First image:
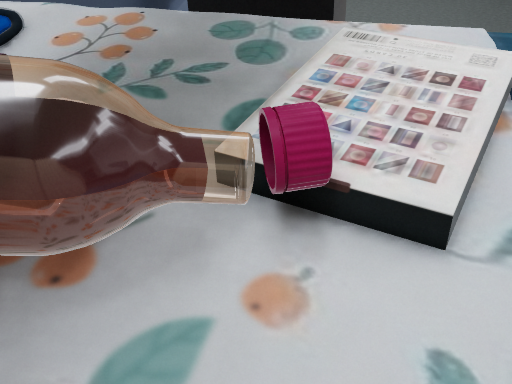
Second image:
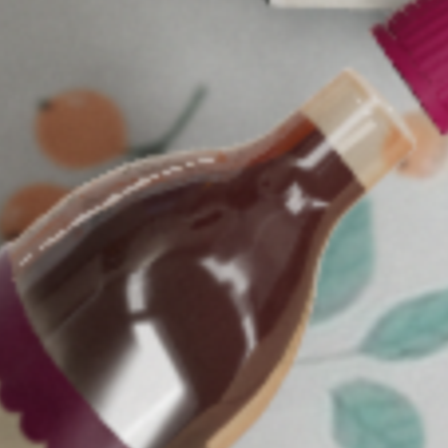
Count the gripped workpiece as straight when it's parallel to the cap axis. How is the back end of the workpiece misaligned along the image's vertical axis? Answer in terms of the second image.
Tilted down
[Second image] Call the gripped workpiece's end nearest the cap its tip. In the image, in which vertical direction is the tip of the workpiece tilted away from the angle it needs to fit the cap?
Up
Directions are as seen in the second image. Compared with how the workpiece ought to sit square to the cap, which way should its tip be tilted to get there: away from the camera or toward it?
Toward it
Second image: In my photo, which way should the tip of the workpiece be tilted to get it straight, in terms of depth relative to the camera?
Toward the camera
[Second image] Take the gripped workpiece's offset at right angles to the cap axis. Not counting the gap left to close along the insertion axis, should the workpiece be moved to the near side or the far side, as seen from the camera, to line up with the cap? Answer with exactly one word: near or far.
near
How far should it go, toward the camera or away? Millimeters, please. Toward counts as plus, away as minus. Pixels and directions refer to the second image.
+5 mm
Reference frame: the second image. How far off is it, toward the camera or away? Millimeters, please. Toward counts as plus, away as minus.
-5 mm
